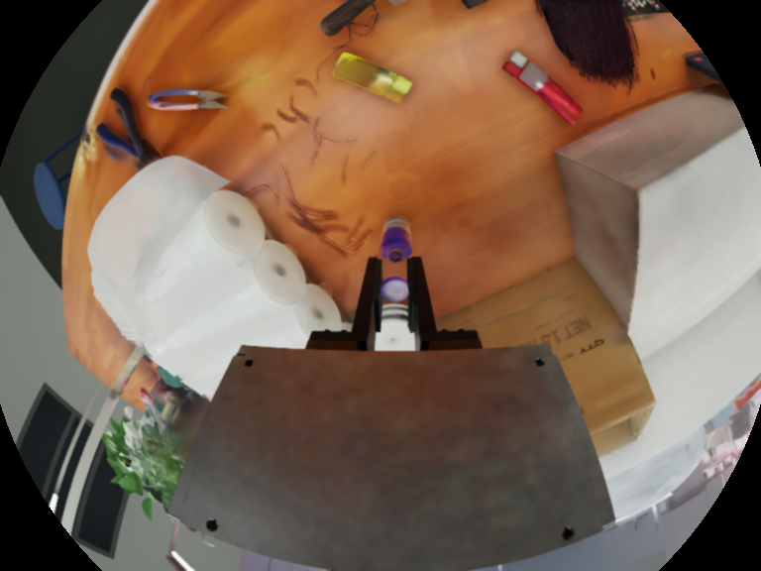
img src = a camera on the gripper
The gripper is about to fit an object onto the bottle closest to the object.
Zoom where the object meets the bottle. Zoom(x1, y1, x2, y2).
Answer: zoom(350, 220, 450, 320)
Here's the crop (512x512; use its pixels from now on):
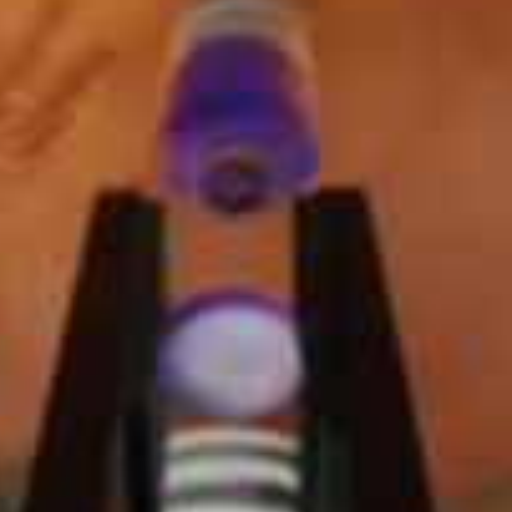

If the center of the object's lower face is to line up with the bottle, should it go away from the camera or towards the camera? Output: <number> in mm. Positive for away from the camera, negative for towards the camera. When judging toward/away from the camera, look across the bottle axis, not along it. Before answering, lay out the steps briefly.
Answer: Leading end at [231, 339], bottle at [235, 185]
Gap along the axis ≈ 41.2 mm
Pushed straight on, it lands at [236, 160]
Its miss has a component of 25.7 px towards the camera
Scale that way ≈ 5.59 px/mm
Offset = 25.7 / 5.59 = 4.6 mm
Final answer: 4.6

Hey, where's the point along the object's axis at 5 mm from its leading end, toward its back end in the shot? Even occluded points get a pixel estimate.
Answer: [230, 362]

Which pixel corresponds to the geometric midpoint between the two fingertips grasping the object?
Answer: [232, 280]

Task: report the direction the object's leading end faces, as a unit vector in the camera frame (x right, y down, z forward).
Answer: [0.05, -0.56, 0.83]

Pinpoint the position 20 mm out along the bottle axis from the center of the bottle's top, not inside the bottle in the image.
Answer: [232, 266]

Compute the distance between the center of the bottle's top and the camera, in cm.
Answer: 21.1 cm

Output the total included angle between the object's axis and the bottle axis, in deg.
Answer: 6
